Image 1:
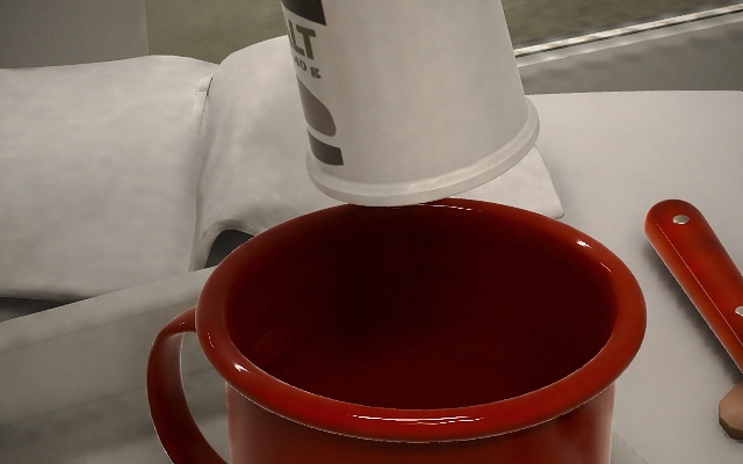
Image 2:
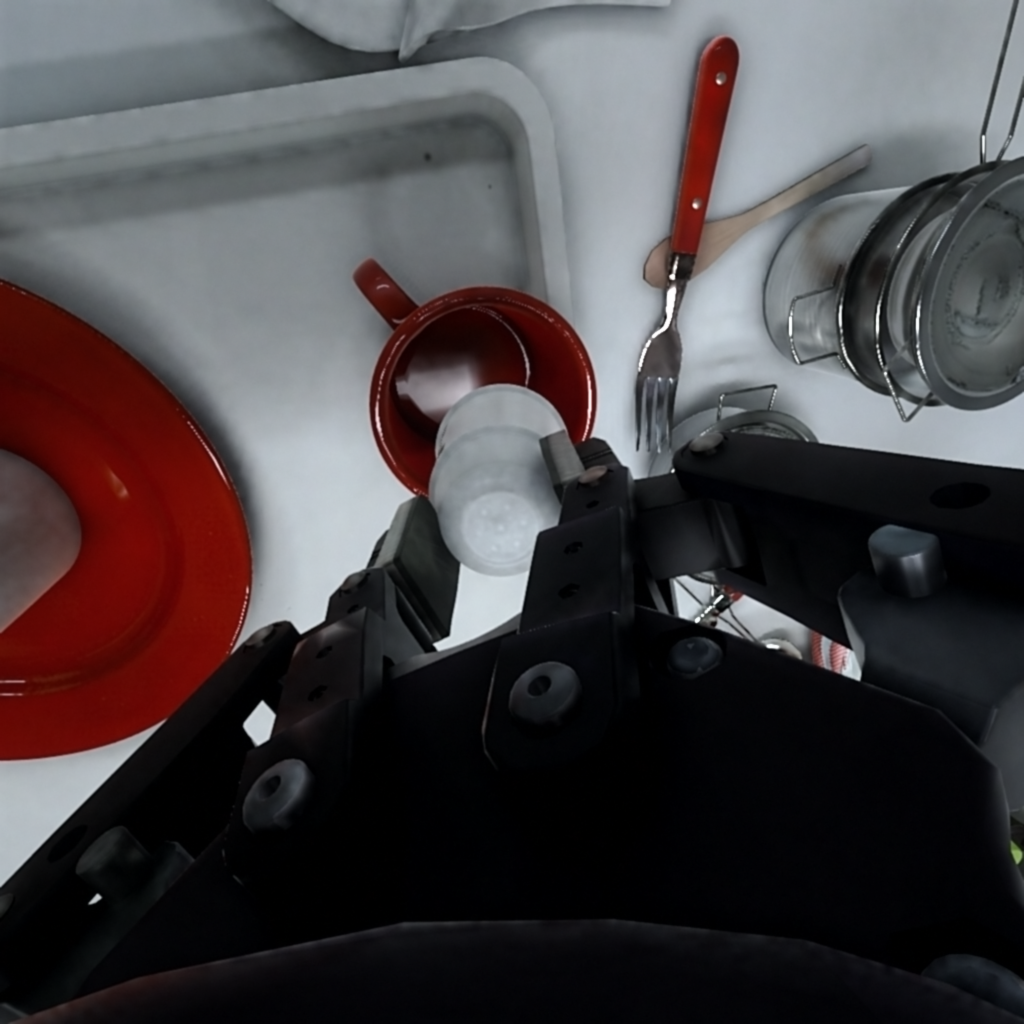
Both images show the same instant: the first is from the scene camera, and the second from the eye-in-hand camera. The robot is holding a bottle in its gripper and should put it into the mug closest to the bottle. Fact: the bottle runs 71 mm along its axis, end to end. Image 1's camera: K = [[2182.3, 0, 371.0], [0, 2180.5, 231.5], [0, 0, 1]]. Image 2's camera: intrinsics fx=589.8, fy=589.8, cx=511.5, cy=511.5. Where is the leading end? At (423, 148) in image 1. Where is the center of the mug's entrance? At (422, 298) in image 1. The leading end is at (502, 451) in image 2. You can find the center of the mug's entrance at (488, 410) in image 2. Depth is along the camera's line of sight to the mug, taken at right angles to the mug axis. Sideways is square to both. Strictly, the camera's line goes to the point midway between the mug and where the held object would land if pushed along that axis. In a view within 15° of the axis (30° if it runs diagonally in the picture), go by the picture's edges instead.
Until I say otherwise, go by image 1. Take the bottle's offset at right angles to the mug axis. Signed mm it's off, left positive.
-1 mm
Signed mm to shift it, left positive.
1 mm
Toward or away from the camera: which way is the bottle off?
Toward the camera
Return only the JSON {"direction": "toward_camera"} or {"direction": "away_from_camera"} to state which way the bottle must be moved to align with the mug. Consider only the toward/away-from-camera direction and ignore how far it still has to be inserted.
{"direction": "away_from_camera"}
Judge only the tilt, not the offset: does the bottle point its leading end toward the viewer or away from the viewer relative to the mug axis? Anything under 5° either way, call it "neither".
neither
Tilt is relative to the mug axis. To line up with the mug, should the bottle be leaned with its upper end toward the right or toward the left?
Its upper end should be leaned toward the right.
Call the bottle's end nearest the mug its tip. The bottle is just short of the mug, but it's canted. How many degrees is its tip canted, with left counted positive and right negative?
-10°
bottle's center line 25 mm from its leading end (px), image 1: (396, 31)
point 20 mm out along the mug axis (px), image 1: (420, 211)
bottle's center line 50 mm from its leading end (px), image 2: (501, 499)
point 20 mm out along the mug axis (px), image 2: (496, 423)
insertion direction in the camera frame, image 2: [-0.18, -0.39, 0.90]
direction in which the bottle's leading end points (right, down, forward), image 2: [-0.01, -0.35, 0.94]
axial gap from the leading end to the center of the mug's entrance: 37 mm
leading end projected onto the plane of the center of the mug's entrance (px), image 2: (487, 424)
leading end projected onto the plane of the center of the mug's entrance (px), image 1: (427, 311)
